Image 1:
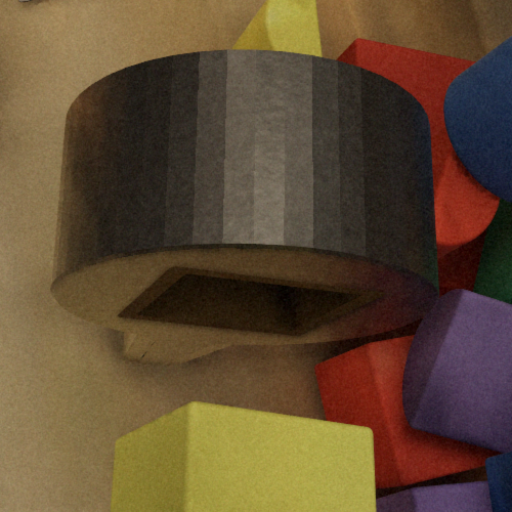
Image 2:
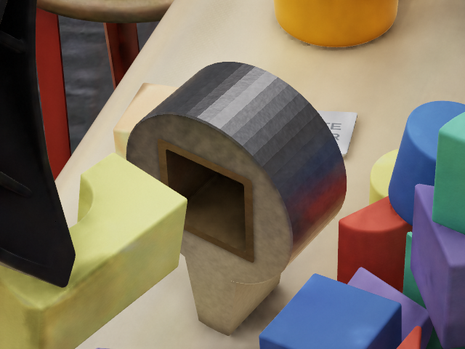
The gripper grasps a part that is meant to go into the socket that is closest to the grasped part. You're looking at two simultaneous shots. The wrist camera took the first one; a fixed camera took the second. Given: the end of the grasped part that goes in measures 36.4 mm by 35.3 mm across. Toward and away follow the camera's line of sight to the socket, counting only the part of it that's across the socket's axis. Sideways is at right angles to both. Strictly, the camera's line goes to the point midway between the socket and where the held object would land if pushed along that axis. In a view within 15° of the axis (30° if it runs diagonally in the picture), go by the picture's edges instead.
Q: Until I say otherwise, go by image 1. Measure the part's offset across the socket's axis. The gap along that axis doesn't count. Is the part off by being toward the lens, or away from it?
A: Toward the lens, 15.5 mm.

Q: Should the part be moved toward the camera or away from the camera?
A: away from the camera

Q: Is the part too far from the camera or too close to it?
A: Too close to the camera, by 15.5 mm.

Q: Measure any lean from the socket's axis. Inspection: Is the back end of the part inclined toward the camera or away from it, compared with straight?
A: The back end is inclined 5.9° toward the camera.

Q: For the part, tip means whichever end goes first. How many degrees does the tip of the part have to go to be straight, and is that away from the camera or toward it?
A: 5.9°, toward the camera
